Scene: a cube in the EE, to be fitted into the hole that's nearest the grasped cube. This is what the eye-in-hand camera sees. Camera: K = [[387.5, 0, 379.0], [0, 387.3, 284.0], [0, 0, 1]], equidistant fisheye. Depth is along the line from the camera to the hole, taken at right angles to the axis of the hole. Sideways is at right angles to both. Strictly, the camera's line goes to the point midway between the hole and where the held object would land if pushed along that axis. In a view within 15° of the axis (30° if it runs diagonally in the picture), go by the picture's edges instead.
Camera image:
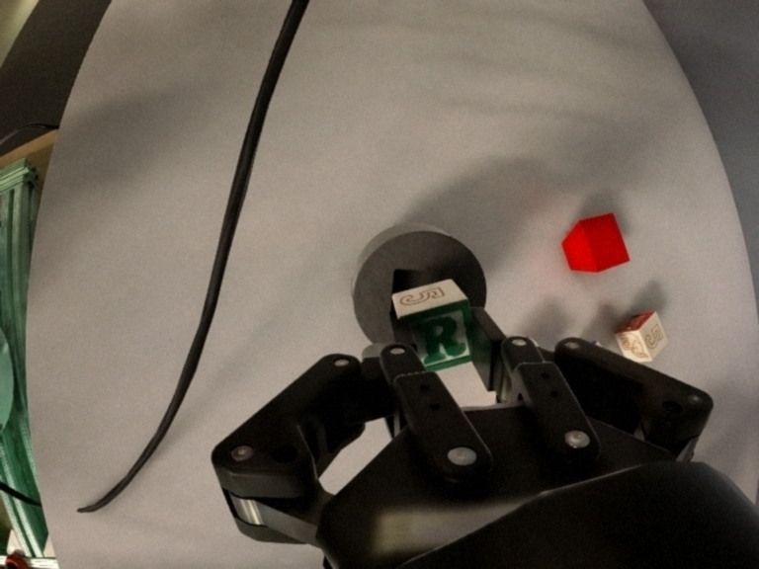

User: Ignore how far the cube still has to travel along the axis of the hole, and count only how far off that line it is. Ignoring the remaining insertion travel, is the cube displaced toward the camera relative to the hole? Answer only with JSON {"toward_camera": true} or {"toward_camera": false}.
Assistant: {"toward_camera": false}

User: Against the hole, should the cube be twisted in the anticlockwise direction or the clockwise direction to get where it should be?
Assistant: clockwise

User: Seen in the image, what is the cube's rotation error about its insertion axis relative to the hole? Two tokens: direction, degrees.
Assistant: anticlockwise 18

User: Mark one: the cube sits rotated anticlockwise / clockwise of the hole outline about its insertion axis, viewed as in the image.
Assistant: anticlockwise

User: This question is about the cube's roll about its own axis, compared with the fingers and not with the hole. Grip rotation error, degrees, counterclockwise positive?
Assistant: +13°
